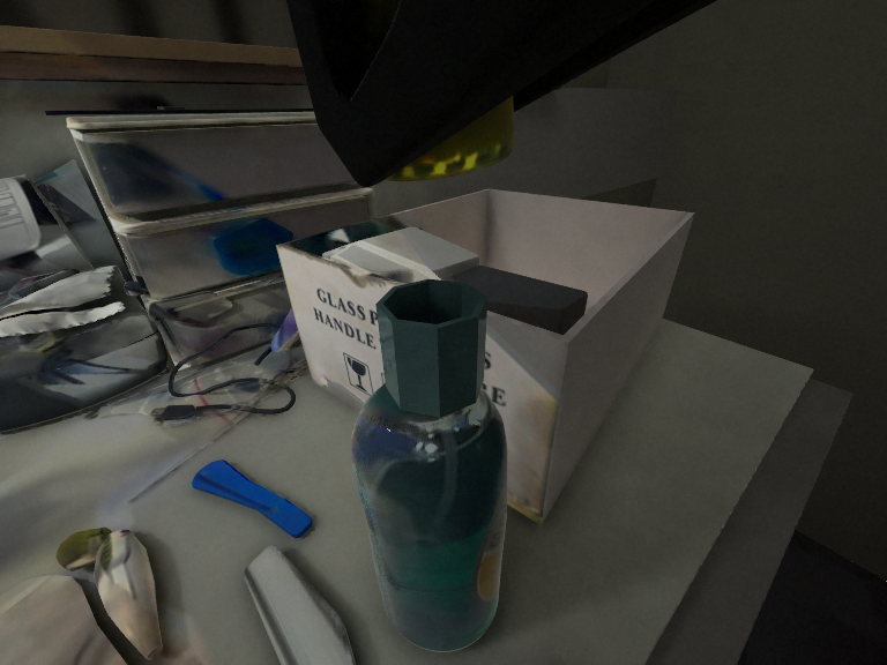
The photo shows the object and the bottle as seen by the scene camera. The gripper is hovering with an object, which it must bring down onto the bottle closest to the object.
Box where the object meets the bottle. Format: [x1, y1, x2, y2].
[310, 80, 570, 340]
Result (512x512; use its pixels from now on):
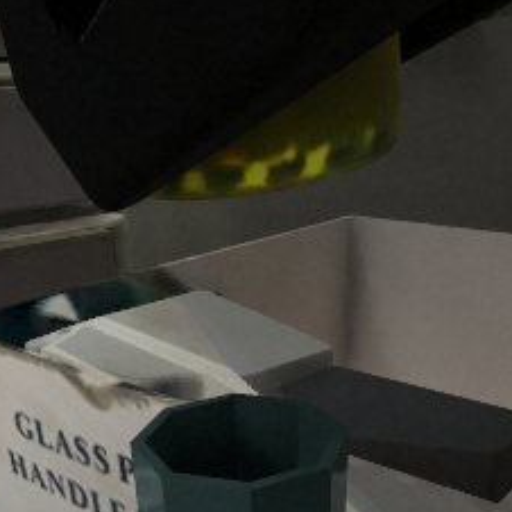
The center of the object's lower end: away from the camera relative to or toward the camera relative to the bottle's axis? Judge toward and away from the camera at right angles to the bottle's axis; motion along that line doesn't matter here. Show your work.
Leading end at (252, 160), bottle at (241, 435)
Gap along the axis ≈ 26.3 mm
Pushed straight on, it lands at (258, 408)
Its miss has a component of 26.0 px away from the camera
Scale that way ≈ 3.76 px/mm
Offset = 26.0 / 3.76 = 6.9 mm
Answer: Away
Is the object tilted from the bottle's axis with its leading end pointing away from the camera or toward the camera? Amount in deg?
Away, 5°
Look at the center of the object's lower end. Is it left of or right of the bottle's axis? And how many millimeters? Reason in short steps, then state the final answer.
Leading end at (252, 160), bottle at (241, 435)
Gap along the axis ≈ 26.3 mm
Pushed straight on, it lands at (258, 408)
Its miss has a component of 17.4 px right
Scale that way ≈ 8.9 px/mm
Offset = 17.4 / 8.9 = 2.0 mm
Answer: Right, 2.0 mm
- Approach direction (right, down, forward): [0.02, 0.86, 0.51]
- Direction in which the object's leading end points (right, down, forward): [0.13, 0.81, 0.58]
